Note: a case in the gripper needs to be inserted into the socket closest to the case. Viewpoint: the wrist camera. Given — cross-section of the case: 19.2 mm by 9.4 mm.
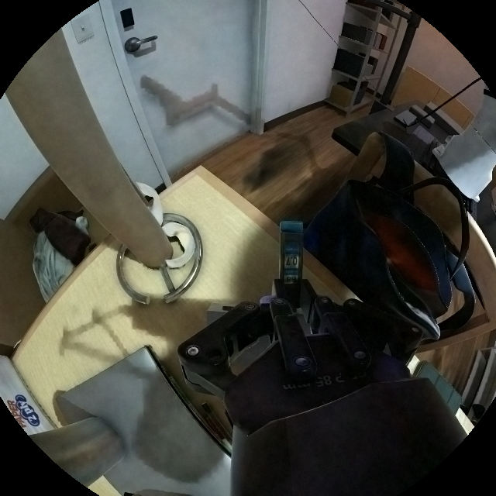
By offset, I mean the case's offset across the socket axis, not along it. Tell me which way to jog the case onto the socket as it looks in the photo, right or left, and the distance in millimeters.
Left, 2.9 millimeters
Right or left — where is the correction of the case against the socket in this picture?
Left
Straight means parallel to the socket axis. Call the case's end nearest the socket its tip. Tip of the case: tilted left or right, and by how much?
Right by 2°
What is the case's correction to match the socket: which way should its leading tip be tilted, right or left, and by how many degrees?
Left, 2 degrees
